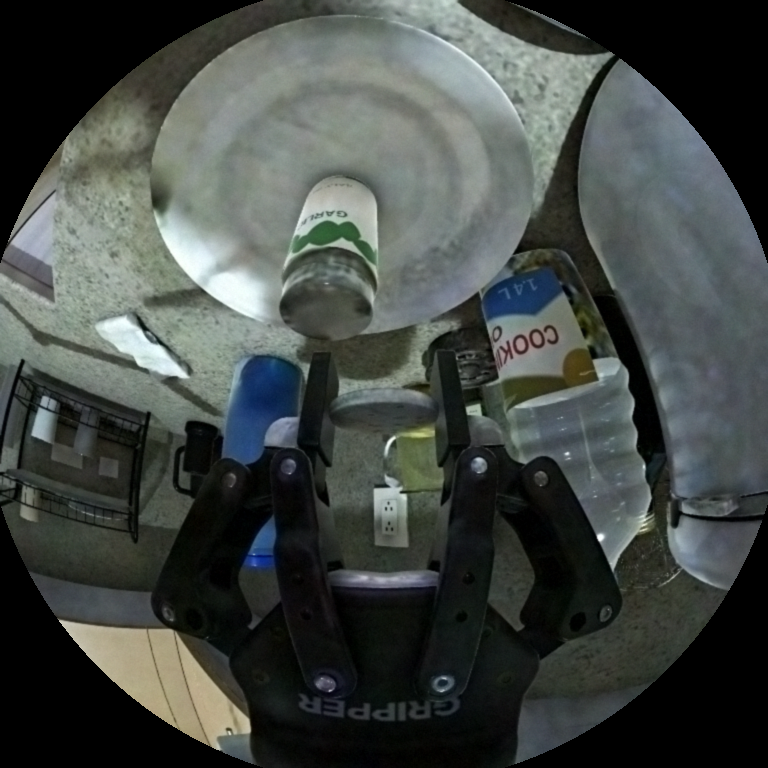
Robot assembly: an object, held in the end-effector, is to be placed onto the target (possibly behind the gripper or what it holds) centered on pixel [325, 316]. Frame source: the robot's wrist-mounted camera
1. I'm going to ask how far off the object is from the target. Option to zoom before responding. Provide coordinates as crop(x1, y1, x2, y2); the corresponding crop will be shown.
crop(190, 190, 500, 500)
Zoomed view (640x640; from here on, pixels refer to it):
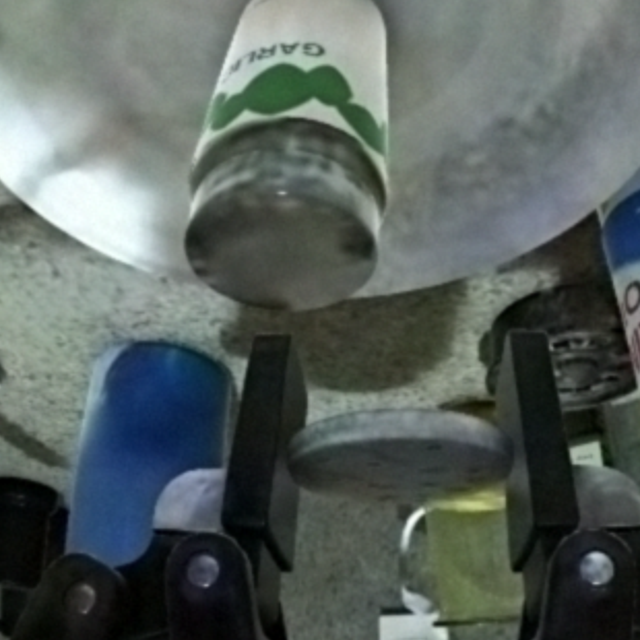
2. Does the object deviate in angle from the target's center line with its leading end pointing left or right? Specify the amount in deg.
1° right
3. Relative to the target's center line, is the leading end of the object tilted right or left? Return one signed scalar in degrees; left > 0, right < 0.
-1
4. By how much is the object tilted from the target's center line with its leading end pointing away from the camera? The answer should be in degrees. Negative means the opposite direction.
0
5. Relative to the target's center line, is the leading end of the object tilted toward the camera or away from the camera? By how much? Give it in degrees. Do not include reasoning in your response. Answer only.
0°
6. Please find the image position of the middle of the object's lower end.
(399, 450)
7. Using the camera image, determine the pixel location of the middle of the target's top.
(280, 260)
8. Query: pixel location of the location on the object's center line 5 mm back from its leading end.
(400, 478)
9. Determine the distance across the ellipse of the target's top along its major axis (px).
195
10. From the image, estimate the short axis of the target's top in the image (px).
120
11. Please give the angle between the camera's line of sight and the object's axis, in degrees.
71
